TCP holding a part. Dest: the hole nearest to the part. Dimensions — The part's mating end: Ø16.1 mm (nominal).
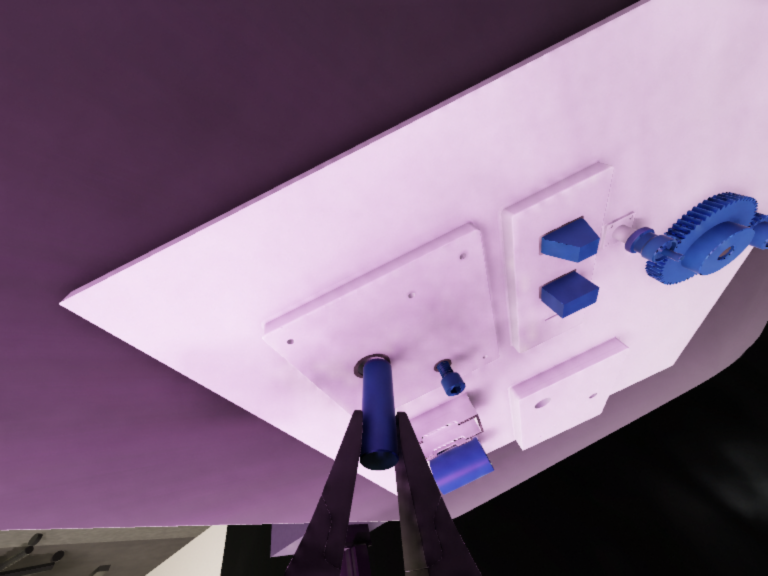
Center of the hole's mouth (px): [372, 366]
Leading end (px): [377, 367]
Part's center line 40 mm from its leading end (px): [379, 438]
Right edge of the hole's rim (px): [386, 362]
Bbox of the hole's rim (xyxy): [357, 356, 386, 376]
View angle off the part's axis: 48°
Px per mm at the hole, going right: 1.7
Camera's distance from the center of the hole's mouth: 16.0 cm
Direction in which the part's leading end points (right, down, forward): [-0.04, -0.52, 0.86]
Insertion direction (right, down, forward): [-0.27, -0.58, 0.77]
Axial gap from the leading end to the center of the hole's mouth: 2.6 mm
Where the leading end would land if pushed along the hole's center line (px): [376, 364]
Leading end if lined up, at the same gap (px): [373, 370]

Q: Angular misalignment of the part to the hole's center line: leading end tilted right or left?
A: Right

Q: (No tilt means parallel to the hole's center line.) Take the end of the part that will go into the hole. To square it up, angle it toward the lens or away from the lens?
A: Toward the lens

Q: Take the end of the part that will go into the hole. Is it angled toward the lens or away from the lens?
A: Away from the lens

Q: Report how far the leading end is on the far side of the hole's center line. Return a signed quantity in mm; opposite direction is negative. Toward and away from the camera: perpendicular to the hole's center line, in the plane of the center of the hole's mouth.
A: -1.2
